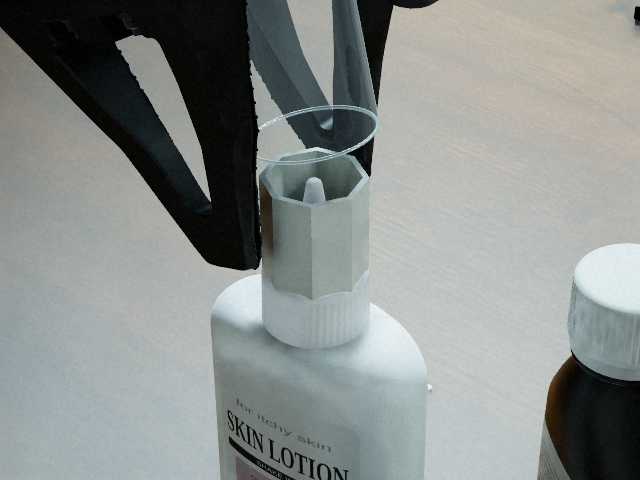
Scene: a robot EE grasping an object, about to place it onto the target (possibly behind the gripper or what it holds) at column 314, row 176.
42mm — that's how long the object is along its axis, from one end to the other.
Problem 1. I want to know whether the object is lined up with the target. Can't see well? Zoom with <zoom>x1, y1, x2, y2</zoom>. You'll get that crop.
<zoom>190, 0, 480, 290</zoom>
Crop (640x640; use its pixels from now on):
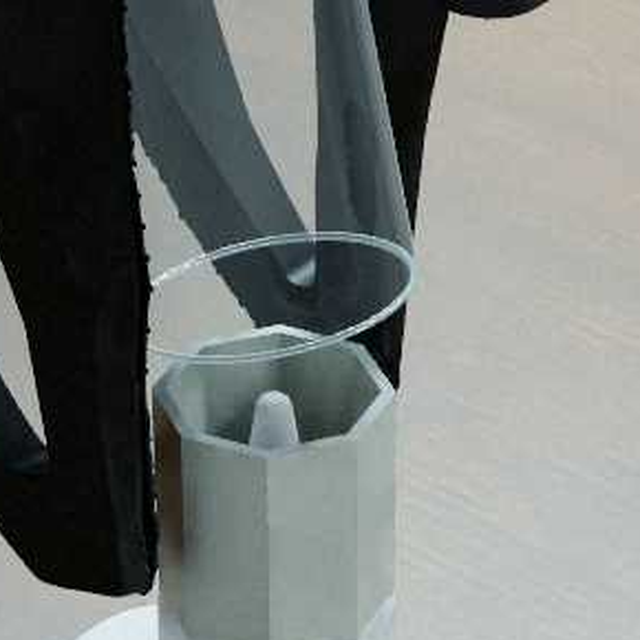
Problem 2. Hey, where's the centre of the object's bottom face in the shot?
[270, 299]
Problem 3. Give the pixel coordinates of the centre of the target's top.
[273, 389]
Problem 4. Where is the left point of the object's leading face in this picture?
[123, 323]
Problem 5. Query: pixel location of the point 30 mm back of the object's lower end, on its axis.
[217, 25]
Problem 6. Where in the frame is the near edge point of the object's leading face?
[267, 360]
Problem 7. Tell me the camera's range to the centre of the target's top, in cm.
38.2 cm
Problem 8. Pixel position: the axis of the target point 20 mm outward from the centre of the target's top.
[271, 225]
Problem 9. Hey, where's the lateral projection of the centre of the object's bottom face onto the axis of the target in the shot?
[272, 295]
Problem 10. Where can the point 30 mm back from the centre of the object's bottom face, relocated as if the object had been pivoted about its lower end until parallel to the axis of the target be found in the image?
[267, 39]
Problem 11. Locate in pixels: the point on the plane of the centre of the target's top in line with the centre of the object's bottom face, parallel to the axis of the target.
[272, 393]
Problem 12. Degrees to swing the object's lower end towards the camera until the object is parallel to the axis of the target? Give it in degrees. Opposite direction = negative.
-9
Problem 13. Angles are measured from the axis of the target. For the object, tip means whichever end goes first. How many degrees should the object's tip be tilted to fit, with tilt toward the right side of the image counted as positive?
-10°
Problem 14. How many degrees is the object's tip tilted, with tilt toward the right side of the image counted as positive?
10°
